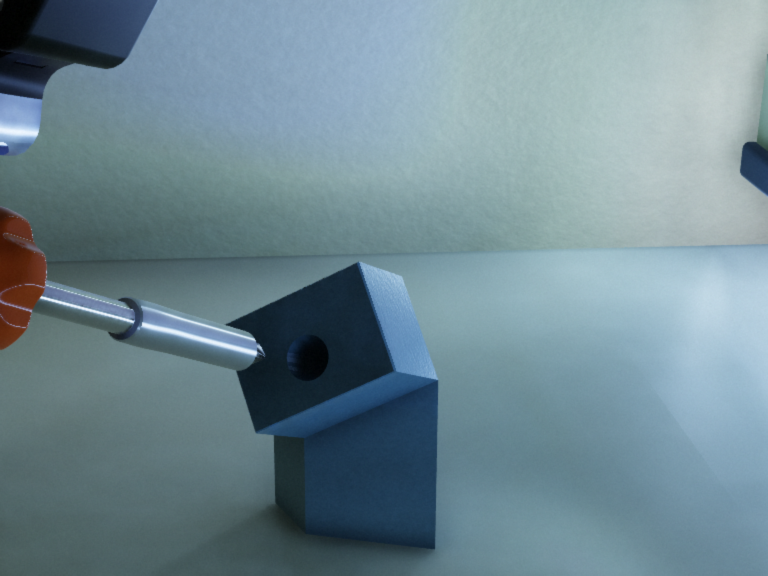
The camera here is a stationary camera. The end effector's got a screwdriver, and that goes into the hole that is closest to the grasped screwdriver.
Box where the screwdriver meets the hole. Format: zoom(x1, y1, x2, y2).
zoom(160, 240, 350, 430)
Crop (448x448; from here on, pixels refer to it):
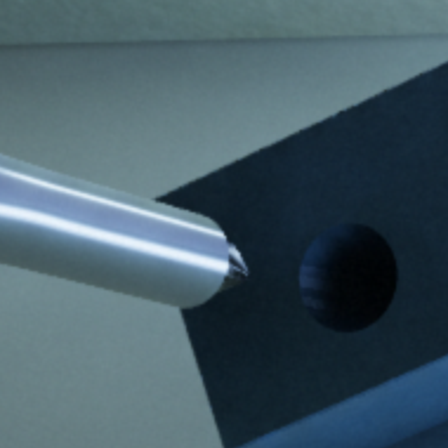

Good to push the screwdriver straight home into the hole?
No. Tilt the screwdriver's tail end 2° toward the bottom of the picture and 4° nearer to the camera, pivoting on its leading end. Move the screwdriver 2.0 mm toward the top of the picture. Then slide it straight in.
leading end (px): [246, 276]
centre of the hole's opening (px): [347, 277]
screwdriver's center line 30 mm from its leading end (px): [90, 234]
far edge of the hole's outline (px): [300, 268]
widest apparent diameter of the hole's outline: 110 px
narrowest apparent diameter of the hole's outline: 97 px
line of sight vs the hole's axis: 27°
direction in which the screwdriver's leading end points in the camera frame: [0.46, 0.18, 0.87]
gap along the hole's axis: 22.3 mm
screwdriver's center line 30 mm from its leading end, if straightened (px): [104, 250]
